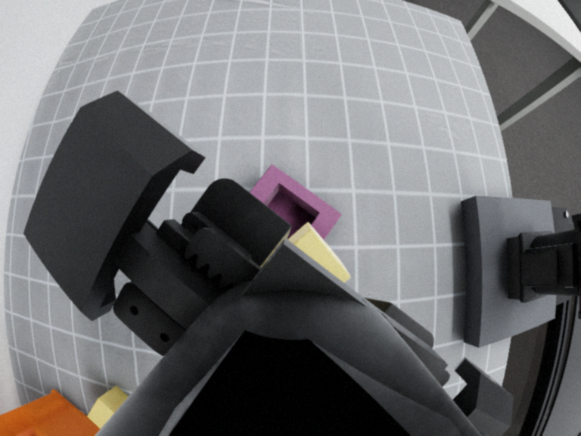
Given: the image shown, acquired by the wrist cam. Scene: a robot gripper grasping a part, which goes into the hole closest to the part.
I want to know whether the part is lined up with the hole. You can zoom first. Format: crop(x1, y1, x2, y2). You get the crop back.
crop(200, 120, 440, 360)
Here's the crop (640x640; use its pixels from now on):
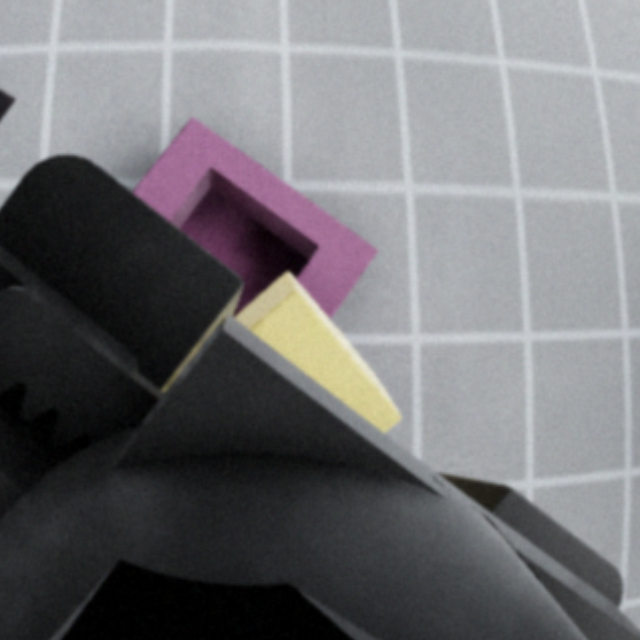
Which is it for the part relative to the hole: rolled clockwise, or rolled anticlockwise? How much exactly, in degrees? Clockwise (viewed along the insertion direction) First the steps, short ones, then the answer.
Across its leading end, its midline runs from (225, 412) to (333, 323)
Matched to the hole, that would run from (236, 422) to (322, 312)
So it's rolled about 13° clockwise
Answer: Clockwise, 13°
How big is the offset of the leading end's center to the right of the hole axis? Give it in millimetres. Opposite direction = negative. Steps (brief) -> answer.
Leading end at (278, 368), hole at (224, 260)
Gap along the axis ≈ 9.4 mm
Pushed straight in, it lands at (275, 369)
Its miss has a component of 51.2 px to the right
Scale that way ≈ 3.85 px/mm
Offset = 51.2 / 3.85 = 13.3 mm
Answer: 13.3
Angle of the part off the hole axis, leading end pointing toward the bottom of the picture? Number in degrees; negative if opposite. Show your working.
Leading end at (278, 368)
10 mm back along its center line: (279, 380)
If it were straight, that would be at (283, 368)
The difference has a component of 12.2 px toward the bottom of the picture
At about 4.33 px/mm, that's 12.2 / 4.33 = 2.8 mm
Its back end leans asin(2.8 / 10) = 16° that way, so its leading end points toward the top of the picture
Answer: -16
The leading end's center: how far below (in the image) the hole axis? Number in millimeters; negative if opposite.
28.2
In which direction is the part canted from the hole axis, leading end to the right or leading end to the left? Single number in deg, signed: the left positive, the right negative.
-4
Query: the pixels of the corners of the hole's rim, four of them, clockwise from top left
(210, 166), (320, 246), (238, 359), (126, 275)
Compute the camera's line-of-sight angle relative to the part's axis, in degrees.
15°
